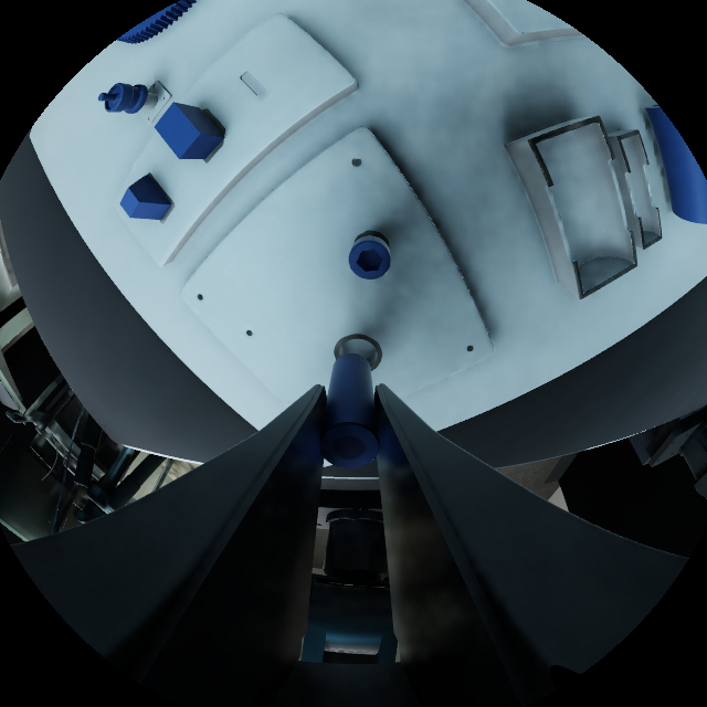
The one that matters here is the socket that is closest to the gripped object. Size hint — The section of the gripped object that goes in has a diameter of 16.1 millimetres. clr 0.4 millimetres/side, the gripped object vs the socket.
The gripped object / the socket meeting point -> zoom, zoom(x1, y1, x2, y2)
zoom(260, 270, 500, 510)
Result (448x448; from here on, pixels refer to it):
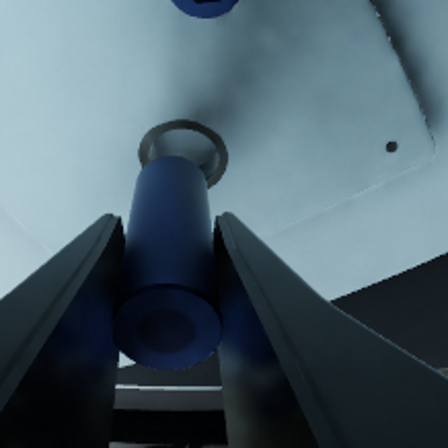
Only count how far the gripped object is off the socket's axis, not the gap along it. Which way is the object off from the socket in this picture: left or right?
left
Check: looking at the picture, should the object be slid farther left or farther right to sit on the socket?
Farther right
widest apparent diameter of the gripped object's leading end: 71 px
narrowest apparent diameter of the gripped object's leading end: 65 px
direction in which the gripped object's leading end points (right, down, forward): [0.00, -0.34, 0.94]
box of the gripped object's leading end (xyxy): [135, 154, 206, 219]
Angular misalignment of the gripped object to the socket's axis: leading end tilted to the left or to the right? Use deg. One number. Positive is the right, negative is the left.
-3
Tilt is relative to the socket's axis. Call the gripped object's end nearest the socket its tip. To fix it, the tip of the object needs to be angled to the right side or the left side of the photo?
It needs to be angled to the right side.
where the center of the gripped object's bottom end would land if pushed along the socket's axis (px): (175, 157)
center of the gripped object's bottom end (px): (171, 188)
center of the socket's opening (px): (183, 158)
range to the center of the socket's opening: 12.3 cm
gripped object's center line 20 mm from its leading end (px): (170, 230)
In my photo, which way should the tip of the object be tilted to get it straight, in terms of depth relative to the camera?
Toward the camera
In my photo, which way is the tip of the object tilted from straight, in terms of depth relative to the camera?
Away from the camera
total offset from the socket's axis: 2 mm
